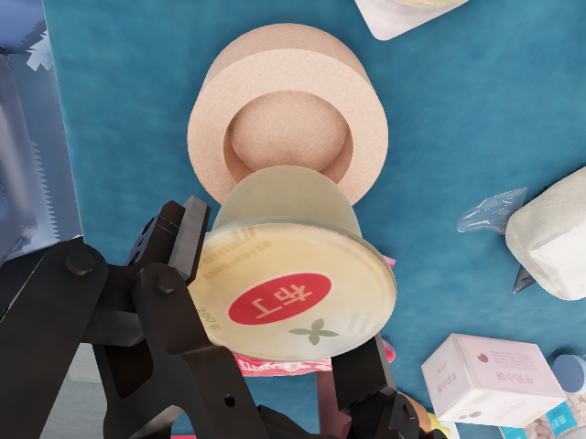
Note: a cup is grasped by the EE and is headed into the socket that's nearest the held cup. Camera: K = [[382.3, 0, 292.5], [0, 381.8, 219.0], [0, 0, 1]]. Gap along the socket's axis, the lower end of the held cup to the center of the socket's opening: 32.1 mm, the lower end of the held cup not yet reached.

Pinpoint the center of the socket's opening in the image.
(288, 153)
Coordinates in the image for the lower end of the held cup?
(287, 214)
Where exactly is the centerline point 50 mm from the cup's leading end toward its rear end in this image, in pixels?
(283, 306)
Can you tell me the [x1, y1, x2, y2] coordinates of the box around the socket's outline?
[223, 90, 353, 204]
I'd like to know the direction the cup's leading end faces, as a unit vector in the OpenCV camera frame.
[0.02, -0.65, 0.76]
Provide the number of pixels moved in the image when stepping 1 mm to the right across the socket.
2.0
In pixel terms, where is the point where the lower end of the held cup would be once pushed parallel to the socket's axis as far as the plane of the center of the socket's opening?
(286, 174)
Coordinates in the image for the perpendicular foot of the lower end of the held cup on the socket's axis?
(289, 192)
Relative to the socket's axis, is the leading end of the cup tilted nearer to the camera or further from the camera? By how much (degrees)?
0°
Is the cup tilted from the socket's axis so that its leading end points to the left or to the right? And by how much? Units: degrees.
right, 3°
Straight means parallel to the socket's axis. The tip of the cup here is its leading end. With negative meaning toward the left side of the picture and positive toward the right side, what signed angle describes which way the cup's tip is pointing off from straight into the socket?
+3°
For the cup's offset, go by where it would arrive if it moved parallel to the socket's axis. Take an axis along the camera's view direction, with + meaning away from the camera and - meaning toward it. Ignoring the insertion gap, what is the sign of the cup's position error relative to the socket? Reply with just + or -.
+
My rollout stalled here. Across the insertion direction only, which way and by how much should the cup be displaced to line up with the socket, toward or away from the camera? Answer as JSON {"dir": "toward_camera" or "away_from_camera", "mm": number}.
{"dir": "toward_camera", "mm": 12.3}
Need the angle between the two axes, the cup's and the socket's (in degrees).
3°
